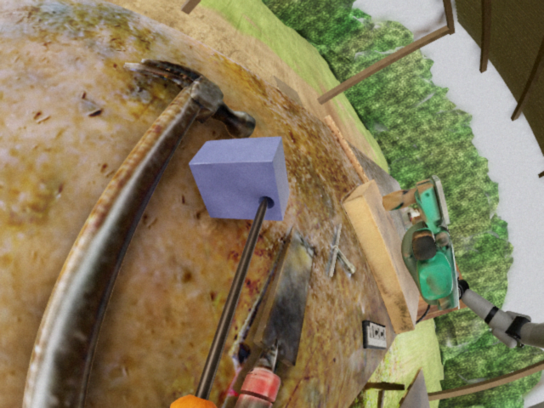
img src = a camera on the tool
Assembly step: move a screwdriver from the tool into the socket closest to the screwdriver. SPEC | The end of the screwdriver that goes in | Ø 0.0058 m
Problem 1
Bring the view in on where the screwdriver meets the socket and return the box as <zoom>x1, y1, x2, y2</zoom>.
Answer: <zoom>210, 150, 310, 250</zoom>
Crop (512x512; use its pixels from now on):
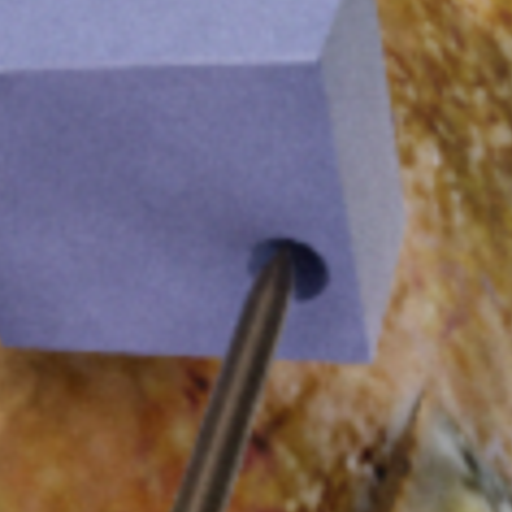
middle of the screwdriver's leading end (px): [286, 247]
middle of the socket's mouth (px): [287, 270]
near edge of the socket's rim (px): [297, 240]
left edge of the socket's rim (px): [246, 256]
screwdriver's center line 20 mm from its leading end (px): [250, 355]
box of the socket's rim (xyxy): [245, 237, 328, 301]
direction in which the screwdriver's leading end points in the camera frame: [0.20, -0.67, 0.72]
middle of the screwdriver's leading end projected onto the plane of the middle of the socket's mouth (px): [287, 243]
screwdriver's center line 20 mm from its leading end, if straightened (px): [249, 355]
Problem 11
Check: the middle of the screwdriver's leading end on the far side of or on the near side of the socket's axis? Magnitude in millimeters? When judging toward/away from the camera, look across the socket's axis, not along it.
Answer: 5 mm to the near side
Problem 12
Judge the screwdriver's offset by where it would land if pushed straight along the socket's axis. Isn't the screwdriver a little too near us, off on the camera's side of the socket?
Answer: Yes
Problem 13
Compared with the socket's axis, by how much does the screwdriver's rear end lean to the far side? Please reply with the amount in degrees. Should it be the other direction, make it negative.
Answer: 0
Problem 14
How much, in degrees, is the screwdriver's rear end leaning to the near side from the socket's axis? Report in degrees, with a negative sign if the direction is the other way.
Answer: 0
